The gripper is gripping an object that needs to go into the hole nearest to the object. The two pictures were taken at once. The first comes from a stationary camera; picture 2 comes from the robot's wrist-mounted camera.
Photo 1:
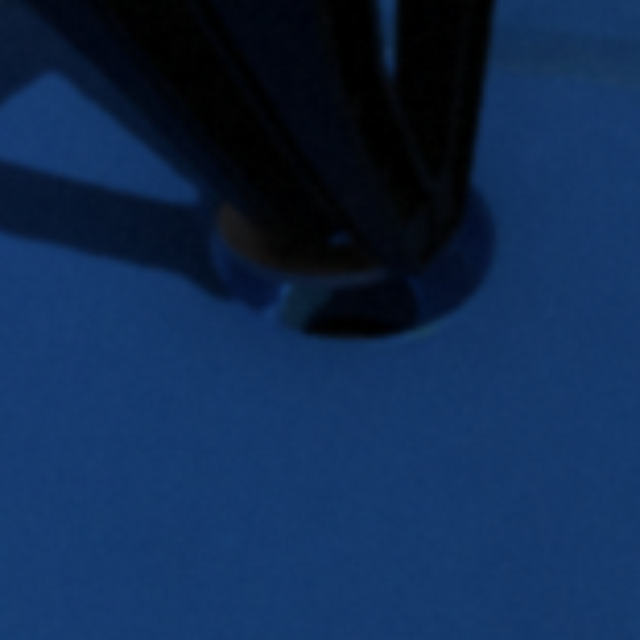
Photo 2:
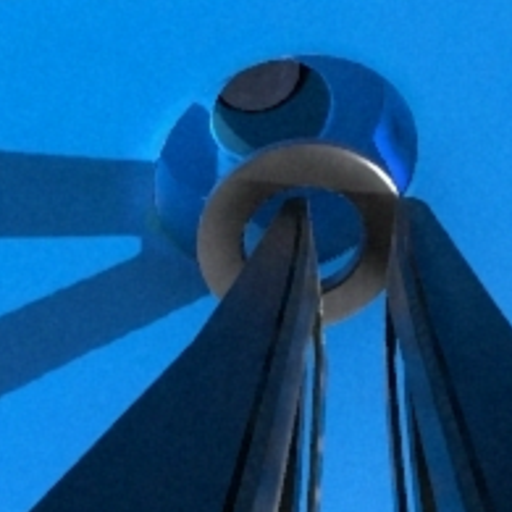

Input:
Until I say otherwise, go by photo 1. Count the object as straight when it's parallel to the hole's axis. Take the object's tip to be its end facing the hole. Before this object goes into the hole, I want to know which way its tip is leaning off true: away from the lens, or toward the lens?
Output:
Toward the lens
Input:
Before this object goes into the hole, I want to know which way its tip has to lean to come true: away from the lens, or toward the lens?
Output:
Away from the lens
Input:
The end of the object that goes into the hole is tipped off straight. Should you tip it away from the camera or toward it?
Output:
away
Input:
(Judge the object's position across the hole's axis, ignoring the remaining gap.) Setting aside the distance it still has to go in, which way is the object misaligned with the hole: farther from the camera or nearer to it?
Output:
Nearer
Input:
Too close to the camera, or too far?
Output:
Too close.
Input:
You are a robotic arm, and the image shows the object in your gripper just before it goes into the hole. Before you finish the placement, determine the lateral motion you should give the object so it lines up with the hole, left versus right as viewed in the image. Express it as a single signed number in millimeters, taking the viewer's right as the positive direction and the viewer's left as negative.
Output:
+2.9 mm
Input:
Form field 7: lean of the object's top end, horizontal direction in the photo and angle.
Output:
Left, 2°
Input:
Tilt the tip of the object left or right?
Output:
Left
